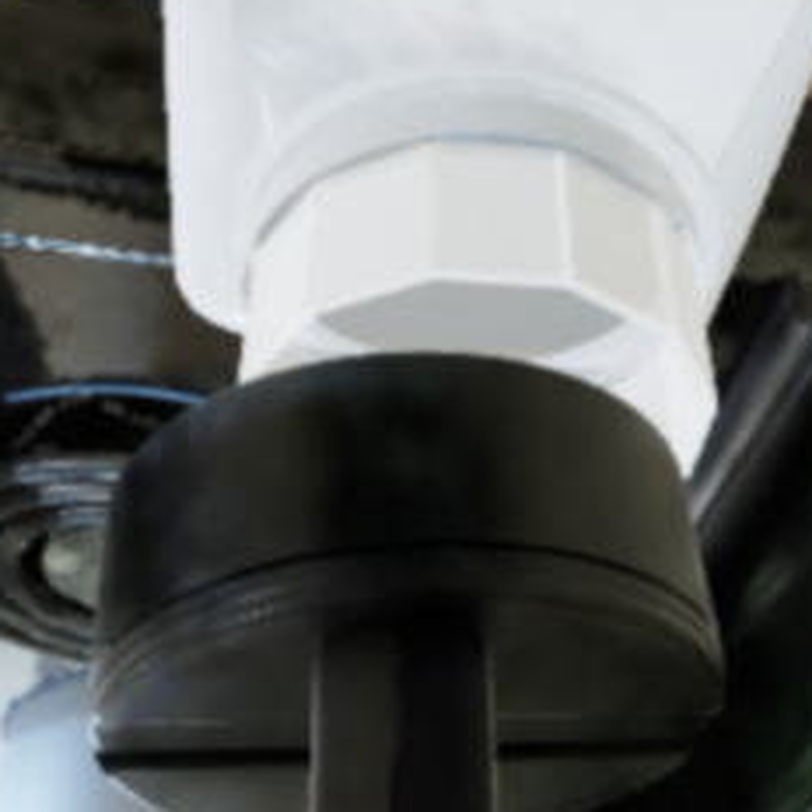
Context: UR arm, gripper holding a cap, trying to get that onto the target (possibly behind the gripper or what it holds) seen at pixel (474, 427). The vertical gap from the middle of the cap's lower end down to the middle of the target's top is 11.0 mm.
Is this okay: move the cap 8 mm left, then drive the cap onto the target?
No. That move goes the wrong way. Swing the cap's rear end 5° left, pivoting on its leading end. Shift the cap 8 mm right. Then slide it straight on.
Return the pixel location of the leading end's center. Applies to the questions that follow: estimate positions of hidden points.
[397, 519]
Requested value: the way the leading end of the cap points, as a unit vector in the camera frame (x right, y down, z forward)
[-0.06, -0.75, 0.66]
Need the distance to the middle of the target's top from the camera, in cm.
13.7 cm
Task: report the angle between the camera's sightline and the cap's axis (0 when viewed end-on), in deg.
60
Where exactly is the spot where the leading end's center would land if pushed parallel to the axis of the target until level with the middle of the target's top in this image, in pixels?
[400, 426]
